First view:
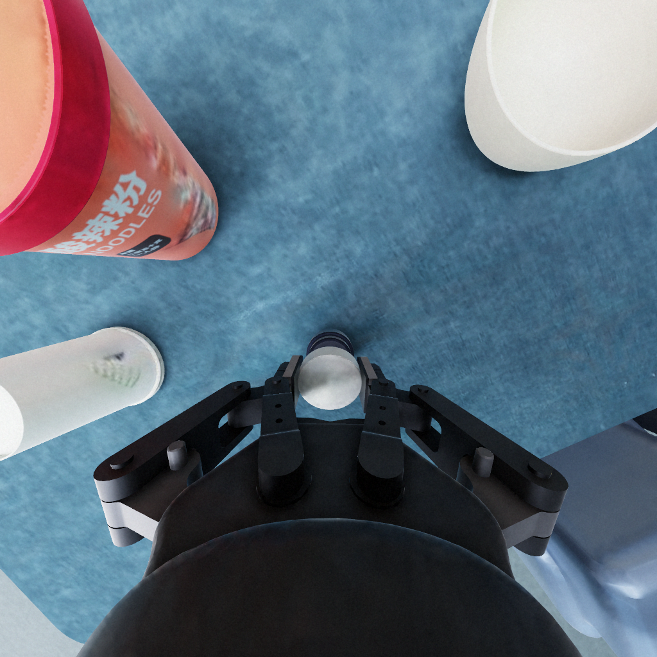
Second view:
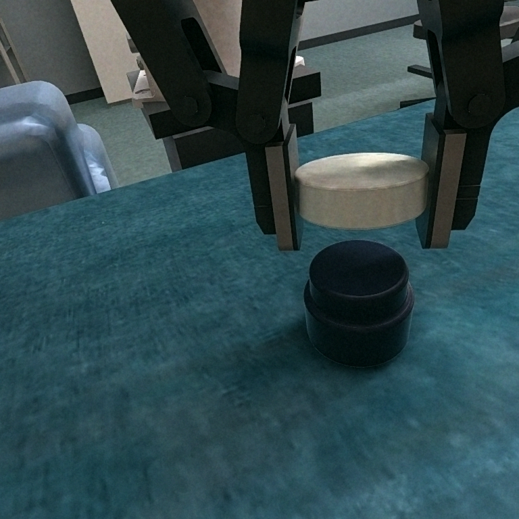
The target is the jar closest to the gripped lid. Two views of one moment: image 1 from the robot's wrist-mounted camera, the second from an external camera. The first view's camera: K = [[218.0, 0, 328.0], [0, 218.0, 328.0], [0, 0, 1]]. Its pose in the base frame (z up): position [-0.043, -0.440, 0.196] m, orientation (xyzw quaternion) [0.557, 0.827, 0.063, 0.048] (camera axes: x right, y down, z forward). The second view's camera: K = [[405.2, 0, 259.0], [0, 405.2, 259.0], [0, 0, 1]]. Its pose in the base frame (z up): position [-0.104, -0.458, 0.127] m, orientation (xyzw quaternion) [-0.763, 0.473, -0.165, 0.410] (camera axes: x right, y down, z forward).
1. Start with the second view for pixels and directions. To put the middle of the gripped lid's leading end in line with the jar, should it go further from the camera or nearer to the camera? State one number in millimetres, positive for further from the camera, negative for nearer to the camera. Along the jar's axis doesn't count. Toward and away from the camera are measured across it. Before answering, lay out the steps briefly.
The second view: leading end at (358, 205), jar at (357, 265)
The first view: leading end at (329, 373), jar at (330, 360)
Let g be the gap along the axis, d the offset away from the second view's camera, and s the offset to the right in the second view
s ≈ 0.1 mm
In the second view it looks 19.2 mm out along the axis: 0.77 g + 0.64 d = 19.2
In the first view it looks 8.8 mm out along the axis: 0.3 g + 0.95 d - 0.05 s = 8.8
Solving: g = 23.4 mm, d = 1.9 mm
=> -1.9
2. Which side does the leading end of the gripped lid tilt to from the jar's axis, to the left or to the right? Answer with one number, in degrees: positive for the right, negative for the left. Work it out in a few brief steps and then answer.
Leading end at (358, 205)
10 mm back along its center line: (359, 175)
If it were straight, that would be at (359, 177)
The difference has a component of 0.4 px to the left
At about 3.34 px/mm, that's 0.4 / 3.34 = 0.1 mm
Its rear end leans asin(0.1 / 10) = 1° that way, so its leading end points to the right
=> 1
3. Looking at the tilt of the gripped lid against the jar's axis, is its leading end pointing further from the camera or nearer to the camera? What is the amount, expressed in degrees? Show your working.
If it were straight, the gripped lid would be seen about 59° from end-on
It's seen about 70° from end-on
Its rear end leans 70 - 59 = 11° further from the camera, so its leading end points nearer to the camera
=> nearer, 11°
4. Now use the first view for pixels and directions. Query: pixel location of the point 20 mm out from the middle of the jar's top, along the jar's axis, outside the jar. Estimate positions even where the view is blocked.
(330, 368)
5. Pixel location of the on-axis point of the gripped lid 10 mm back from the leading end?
(329, 381)
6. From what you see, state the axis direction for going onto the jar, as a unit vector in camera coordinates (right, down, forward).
[0.01, -0.16, 0.99]
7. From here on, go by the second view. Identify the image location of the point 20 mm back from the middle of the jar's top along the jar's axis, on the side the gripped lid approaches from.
(358, 218)
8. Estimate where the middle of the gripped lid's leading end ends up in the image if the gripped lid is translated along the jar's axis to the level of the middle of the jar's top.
(358, 262)
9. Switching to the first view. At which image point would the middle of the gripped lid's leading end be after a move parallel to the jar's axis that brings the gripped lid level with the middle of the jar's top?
(329, 362)
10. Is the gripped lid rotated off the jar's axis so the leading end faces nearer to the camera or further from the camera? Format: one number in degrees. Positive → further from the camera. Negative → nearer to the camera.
-11
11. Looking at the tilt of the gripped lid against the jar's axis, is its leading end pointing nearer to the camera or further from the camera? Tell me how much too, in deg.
nearer, 11°
